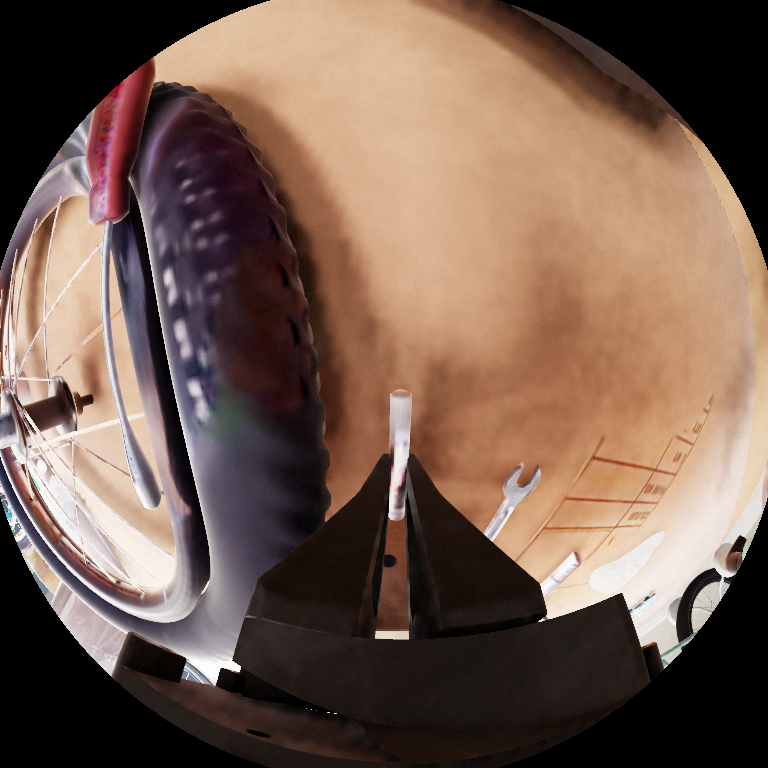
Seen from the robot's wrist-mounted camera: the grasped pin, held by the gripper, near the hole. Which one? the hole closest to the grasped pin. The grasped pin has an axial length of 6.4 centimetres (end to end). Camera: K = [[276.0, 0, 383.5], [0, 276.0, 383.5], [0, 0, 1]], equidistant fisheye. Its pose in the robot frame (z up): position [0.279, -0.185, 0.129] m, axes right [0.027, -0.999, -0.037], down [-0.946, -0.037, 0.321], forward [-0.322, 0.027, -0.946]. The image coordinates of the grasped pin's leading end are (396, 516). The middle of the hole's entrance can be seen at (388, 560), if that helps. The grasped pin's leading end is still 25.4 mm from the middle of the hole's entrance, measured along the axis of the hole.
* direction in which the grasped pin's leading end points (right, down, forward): [0.00, 0.91, 0.42]
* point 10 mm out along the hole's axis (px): (389, 549)
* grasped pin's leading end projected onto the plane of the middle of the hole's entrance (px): (393, 547)
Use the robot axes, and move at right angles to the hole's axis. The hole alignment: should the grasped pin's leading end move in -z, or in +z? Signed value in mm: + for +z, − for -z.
+8.7
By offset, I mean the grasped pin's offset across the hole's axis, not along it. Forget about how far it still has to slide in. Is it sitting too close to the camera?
No
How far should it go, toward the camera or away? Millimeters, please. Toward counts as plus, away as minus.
+8.8 mm
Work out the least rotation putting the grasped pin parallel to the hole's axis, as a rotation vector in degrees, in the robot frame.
[0, 6, -1]
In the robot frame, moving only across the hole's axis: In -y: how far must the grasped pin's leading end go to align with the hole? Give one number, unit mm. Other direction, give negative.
-2.5
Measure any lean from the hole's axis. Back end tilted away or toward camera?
toward
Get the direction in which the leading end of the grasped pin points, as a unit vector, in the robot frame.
[-0.99, -0.02, -0.10]
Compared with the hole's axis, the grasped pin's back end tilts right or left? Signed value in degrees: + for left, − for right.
+1
